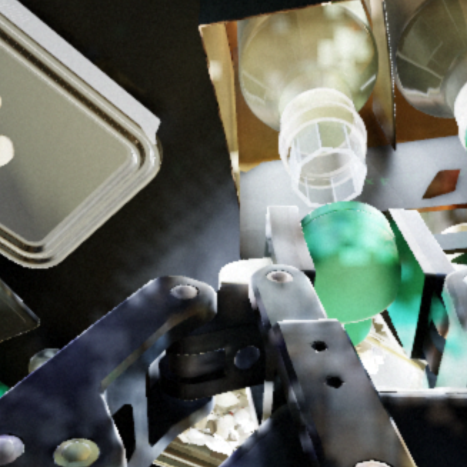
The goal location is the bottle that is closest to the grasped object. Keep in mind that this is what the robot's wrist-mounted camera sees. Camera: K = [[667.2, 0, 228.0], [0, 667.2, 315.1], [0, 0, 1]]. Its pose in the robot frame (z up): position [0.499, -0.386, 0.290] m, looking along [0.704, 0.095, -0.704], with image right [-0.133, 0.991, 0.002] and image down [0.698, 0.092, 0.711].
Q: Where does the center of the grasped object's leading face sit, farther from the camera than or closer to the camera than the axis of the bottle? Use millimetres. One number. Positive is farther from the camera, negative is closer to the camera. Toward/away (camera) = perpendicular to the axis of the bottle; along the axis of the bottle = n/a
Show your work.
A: Leading end at (340, 240), bottle at (329, 179)
Gap along the axis ≈ 24.0 mm
Pushed straight on, it lands at (330, 186)
Its miss has a component of 7.0 px farther from the camera
Scale that way ≈ 3.0 px/mm
Offset = 7.0 / 3.0 = 2.3 mm
So: +2.3

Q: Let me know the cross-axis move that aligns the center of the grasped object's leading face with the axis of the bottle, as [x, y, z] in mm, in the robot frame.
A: [-2.2, -0.8, 0.0]

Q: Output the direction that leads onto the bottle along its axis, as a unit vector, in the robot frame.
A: [0.00, 0.00, -1.00]

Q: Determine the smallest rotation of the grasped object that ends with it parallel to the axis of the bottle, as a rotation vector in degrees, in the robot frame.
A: [0, -1, 0]

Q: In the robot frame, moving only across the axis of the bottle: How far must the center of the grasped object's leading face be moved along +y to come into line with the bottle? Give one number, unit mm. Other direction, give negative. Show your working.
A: Move right ≈ 0.1 mm, along [-0.39, 0.92, 0.00]
Move farther from the camera ≈ -2.3 mm, along [0.92, 0.39, 0.00]
y: 0.1 × 0.92 + -2.3 × 0.39 = -0.8 mm
So: -0.8

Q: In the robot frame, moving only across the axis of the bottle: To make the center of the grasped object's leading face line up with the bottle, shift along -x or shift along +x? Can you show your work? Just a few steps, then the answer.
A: Move right ≈ 0.1 mm, along [-0.39, 0.92, 0.00]
Move farther from the camera ≈ -2.3 mm, along [0.92, 0.39, 0.00]
x: 0.1 × -0.39 + -2.3 × 0.92 = -2.2 mm
So: -x

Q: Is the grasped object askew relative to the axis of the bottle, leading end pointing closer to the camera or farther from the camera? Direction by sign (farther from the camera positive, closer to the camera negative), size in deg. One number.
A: -1

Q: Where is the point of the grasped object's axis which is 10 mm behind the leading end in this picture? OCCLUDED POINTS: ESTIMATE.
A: (345, 267)

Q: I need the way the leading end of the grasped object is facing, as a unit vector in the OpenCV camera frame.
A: [0.00, -0.72, 0.69]
